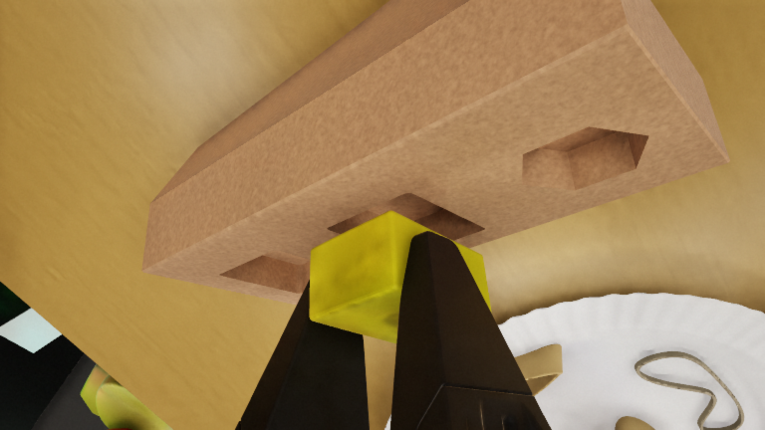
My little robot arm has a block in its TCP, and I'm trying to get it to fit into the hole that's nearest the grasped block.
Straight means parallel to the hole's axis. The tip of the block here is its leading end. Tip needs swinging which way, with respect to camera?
Toward the camera.

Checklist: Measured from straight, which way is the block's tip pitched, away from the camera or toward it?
The tip is pitched 4° away from the camera.

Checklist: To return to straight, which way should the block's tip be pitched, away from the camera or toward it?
The tip should be pitched 4° toward the camera.

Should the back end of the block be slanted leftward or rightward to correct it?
It should be slanted rightward.

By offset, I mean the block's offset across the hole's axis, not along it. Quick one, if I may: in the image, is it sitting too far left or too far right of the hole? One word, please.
left

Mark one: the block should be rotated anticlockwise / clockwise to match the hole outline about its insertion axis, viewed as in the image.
clockwise

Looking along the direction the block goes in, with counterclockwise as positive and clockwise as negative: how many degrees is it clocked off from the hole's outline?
3°

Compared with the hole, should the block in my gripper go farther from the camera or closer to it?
It should go farther from the camera.

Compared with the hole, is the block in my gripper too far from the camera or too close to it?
It's too close to the camera.

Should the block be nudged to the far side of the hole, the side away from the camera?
Yes

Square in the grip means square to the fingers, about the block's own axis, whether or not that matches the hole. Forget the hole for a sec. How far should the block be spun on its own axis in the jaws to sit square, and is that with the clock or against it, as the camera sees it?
3 degrees with the clock

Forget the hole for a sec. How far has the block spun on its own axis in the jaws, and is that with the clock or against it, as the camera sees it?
3 degrees against the clock
